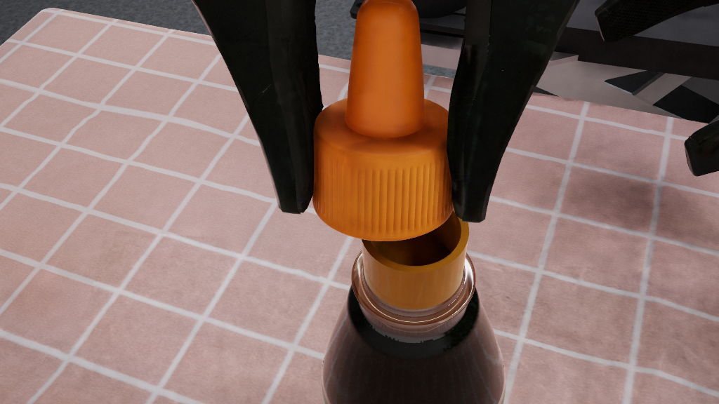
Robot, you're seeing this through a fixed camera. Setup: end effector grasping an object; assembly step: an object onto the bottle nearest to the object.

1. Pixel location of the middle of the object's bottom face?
[383, 200]
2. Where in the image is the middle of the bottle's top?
[414, 228]
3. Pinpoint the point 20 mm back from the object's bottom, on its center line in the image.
[384, 119]
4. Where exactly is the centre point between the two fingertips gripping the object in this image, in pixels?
[383, 195]
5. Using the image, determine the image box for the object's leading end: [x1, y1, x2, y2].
[312, 164, 454, 242]
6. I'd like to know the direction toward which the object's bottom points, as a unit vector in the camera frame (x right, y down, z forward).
[0.01, 0.83, 0.55]
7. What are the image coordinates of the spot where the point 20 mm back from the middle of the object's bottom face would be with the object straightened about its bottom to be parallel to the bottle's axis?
[380, 133]
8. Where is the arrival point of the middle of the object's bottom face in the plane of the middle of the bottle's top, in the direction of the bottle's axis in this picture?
[384, 232]
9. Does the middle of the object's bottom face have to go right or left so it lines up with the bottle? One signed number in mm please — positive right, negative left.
7.0
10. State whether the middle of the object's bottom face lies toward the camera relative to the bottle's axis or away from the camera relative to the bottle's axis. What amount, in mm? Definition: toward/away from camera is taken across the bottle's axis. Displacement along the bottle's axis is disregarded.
Toward, 0.9 mm
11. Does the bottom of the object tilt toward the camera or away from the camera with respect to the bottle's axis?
Toward
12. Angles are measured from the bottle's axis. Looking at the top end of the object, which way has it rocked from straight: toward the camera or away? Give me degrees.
Away from the camera, 14°
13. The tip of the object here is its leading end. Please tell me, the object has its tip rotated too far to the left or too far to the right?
Too far to the left.
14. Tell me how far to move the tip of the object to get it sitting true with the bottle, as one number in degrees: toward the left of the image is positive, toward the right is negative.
-2°
